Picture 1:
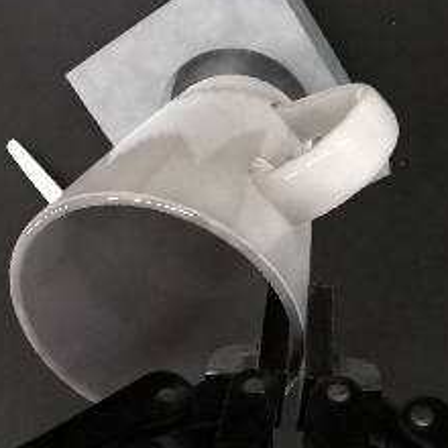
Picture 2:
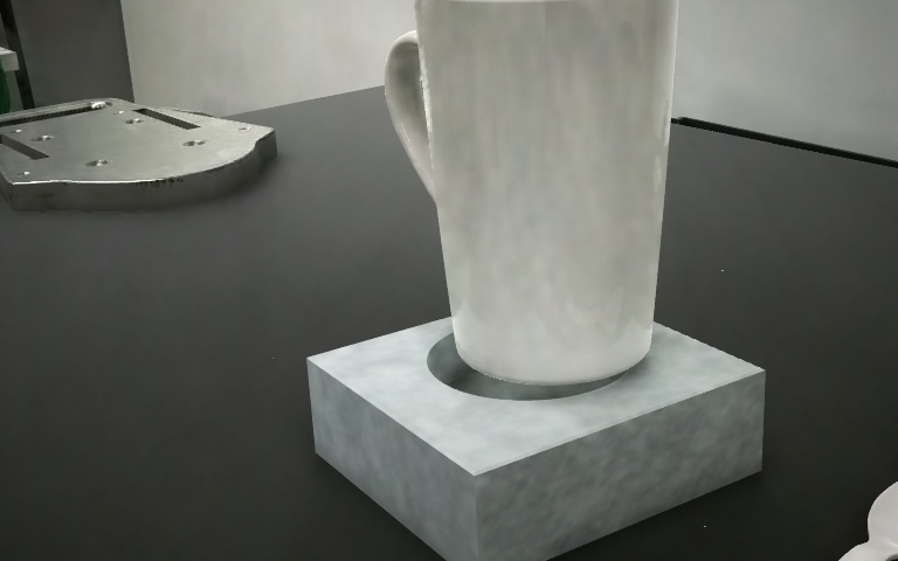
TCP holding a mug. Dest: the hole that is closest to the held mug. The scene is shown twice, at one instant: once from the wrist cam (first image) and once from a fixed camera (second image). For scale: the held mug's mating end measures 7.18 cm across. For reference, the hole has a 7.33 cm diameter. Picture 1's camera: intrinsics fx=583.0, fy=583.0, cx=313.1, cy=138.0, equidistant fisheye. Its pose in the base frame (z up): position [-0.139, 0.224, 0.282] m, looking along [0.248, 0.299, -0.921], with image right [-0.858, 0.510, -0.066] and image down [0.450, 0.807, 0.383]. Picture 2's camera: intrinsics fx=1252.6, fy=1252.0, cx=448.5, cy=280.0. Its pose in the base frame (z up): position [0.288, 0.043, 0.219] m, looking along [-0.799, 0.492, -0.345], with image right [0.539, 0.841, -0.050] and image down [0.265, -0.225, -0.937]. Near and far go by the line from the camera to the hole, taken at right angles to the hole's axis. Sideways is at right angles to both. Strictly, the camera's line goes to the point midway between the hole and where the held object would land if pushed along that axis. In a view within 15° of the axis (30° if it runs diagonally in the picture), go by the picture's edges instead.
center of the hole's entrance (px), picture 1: (235, 126)
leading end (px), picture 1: (237, 145)
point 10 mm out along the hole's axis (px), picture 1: (230, 134)
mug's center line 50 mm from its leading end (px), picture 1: (211, 197)
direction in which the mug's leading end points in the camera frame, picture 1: [0.08, -0.38, 0.92]
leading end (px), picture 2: (552, 344)
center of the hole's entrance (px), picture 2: (529, 355)
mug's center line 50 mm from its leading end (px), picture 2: (549, 210)
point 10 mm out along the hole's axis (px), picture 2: (528, 329)
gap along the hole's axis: 3 mm
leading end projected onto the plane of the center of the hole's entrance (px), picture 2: (553, 352)
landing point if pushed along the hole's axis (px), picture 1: (238, 143)

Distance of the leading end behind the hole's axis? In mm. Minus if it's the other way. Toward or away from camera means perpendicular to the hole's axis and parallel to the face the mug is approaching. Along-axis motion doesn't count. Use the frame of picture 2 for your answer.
2

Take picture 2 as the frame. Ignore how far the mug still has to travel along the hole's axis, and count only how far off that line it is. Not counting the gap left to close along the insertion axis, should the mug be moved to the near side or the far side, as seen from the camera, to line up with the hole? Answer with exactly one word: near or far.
near

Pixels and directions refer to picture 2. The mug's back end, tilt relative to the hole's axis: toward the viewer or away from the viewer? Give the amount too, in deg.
toward, 0.7°

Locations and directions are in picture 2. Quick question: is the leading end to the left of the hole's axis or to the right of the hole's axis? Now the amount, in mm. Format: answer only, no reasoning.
right, 8 mm
